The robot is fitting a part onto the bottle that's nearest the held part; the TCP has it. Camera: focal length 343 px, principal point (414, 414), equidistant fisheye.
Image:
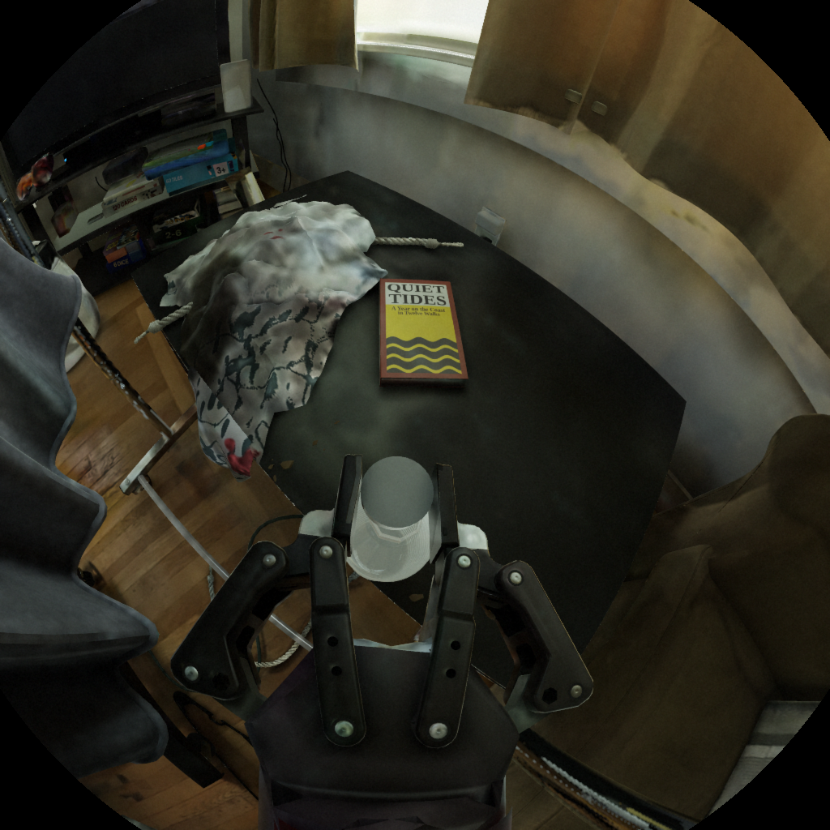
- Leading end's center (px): (394, 496)
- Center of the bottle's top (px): (396, 514)
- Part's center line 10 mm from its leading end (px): (396, 492)
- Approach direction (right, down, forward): [-0.15, 0.46, 0.88]
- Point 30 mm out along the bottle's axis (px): (405, 498)
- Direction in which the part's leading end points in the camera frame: [-0.14, 0.40, 0.91]
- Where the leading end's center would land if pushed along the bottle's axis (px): (394, 498)
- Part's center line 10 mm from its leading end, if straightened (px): (397, 490)
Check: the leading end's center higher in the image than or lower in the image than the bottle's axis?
Higher
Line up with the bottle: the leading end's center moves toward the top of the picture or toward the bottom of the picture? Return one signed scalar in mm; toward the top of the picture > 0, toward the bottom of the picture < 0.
-7.0
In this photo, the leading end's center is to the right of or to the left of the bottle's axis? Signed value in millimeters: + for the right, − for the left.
-1.4
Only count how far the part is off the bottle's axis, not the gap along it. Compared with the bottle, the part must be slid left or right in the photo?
Right
